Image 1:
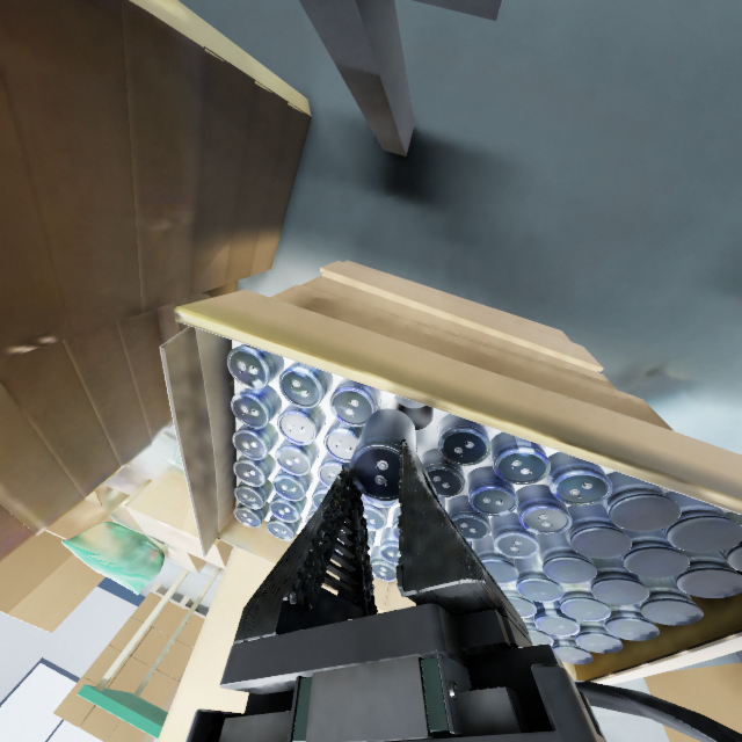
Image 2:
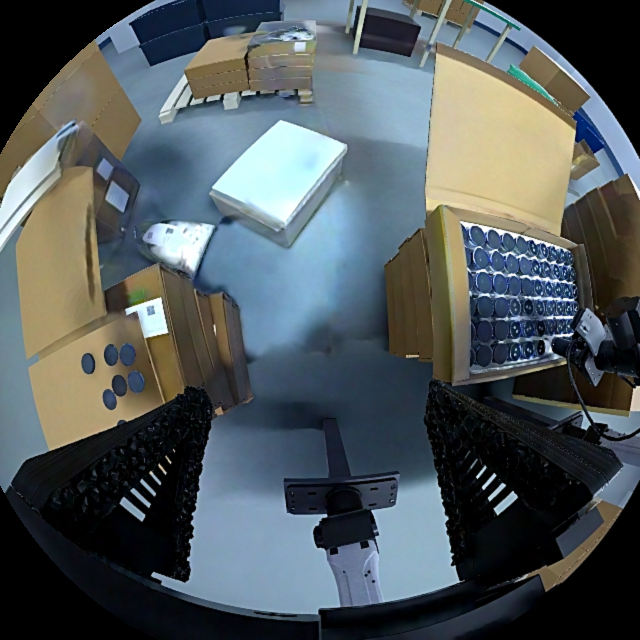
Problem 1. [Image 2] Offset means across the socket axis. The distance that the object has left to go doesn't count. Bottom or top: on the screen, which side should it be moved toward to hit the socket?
bottom

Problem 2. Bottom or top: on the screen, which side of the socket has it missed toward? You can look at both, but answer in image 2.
top

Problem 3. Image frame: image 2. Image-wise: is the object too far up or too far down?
Too far up

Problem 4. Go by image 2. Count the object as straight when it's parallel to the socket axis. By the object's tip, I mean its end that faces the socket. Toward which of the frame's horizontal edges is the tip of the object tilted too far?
Toward the top edge

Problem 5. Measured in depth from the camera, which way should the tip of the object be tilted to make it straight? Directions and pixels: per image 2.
Away from the camera

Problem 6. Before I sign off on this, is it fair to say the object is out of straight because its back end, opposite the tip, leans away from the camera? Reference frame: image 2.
Yes

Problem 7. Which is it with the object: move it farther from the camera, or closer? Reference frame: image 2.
Move it closer to the camera, 12.4 mm.

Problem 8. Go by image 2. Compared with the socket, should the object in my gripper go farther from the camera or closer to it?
It should go closer to the camera.

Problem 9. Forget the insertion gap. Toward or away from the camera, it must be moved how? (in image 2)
Toward the camera
